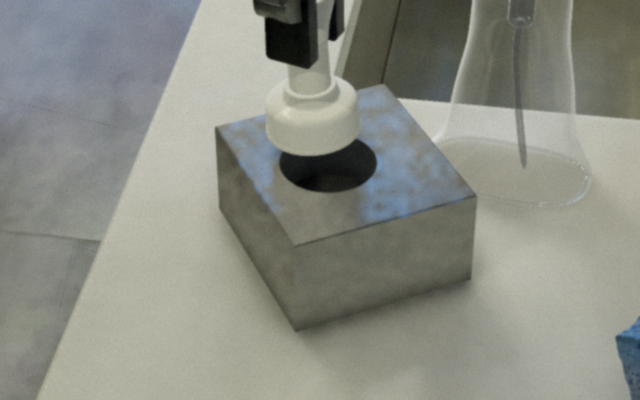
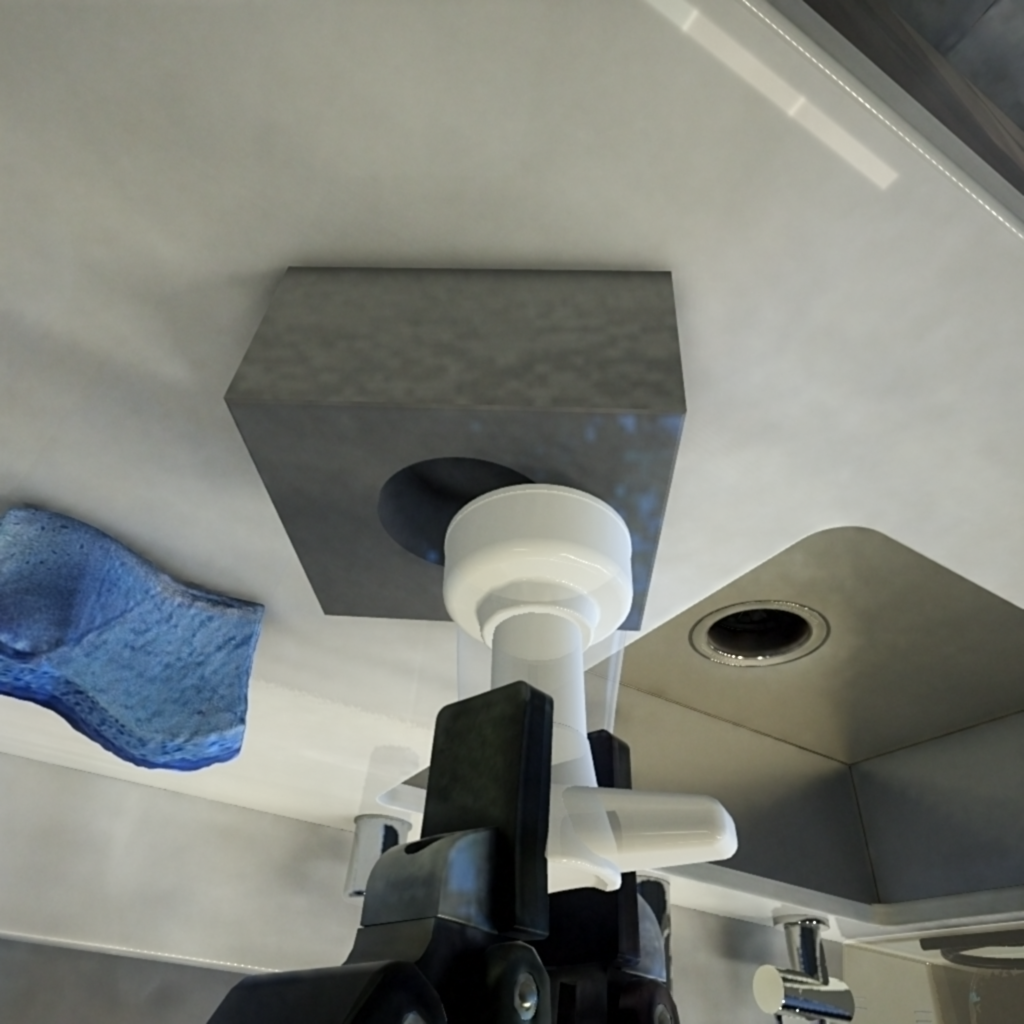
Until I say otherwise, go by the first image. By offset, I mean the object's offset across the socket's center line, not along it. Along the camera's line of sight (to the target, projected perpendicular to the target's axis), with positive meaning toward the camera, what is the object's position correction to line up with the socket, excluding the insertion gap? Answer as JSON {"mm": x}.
{"mm": 15.6}

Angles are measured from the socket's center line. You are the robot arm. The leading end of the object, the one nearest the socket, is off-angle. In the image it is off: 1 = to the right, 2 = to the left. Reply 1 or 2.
1

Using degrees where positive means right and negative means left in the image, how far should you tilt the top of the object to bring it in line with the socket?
4°

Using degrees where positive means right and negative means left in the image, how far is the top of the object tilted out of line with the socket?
-4°

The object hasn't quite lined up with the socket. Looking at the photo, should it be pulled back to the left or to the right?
It should be pulled back to the right.

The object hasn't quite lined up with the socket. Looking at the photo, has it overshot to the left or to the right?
It has overshot to the left.

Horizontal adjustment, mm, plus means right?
6.3 mm
